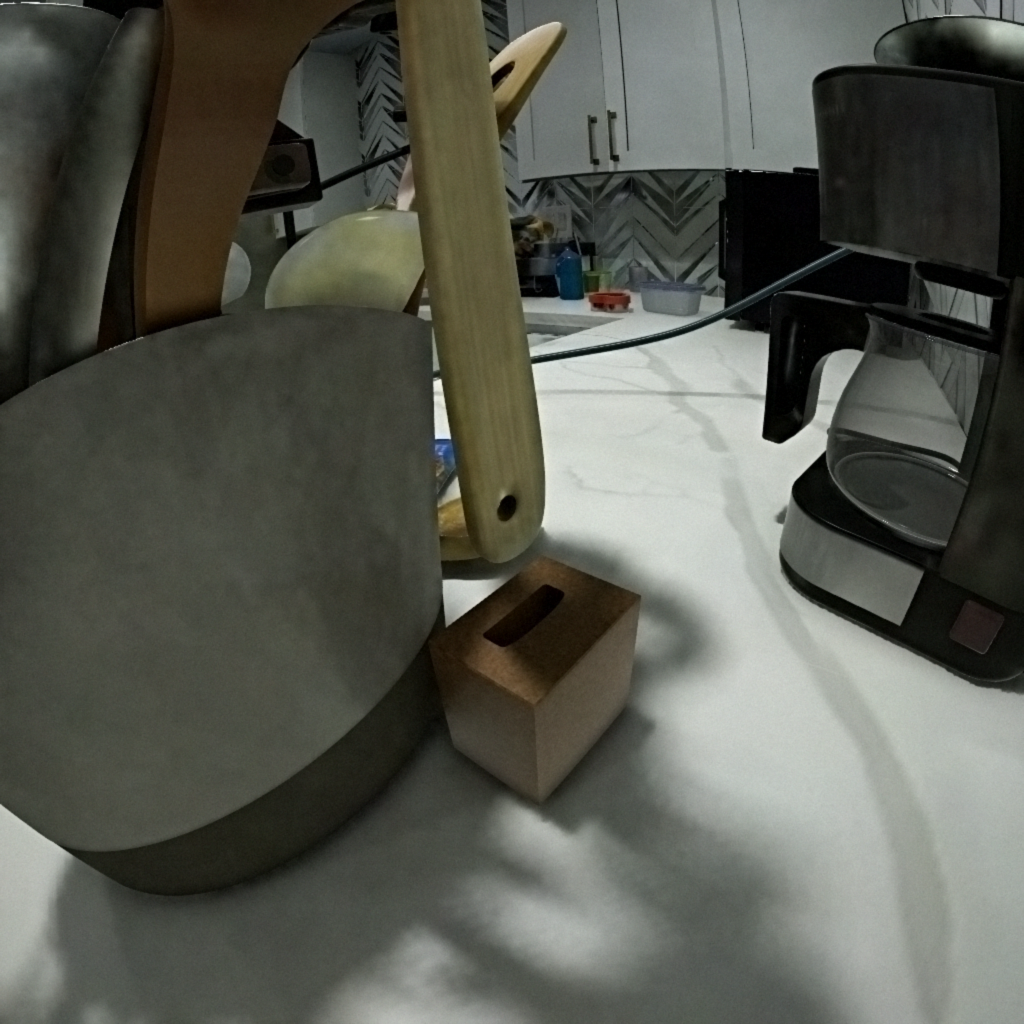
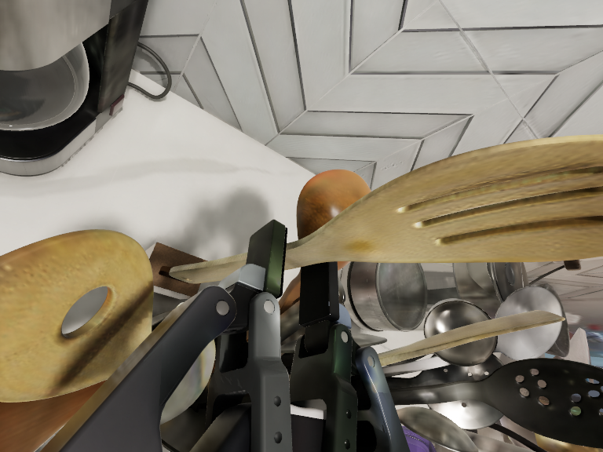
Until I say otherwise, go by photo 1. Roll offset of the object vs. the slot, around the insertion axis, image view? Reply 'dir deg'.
cw 3

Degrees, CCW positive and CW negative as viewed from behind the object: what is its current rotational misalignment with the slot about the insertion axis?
-3°

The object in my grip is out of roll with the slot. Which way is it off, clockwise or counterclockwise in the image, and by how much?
Clockwise, by 3°.

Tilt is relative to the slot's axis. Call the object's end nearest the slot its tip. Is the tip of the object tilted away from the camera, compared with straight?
Yes

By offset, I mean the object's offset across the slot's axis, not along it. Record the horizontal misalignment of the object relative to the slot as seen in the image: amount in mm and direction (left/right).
2.8 mm left

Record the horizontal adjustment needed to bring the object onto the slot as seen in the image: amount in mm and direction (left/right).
2.8 mm right

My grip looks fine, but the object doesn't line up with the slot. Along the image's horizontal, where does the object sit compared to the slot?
To the left of it.

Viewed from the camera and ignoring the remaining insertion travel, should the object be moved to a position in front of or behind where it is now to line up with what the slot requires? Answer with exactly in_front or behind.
in_front

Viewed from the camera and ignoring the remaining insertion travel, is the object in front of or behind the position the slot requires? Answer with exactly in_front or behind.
behind

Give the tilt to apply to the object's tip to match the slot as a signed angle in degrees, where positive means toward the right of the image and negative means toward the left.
-2°

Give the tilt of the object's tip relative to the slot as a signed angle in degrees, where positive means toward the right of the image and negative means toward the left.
+2°

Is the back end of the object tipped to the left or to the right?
left
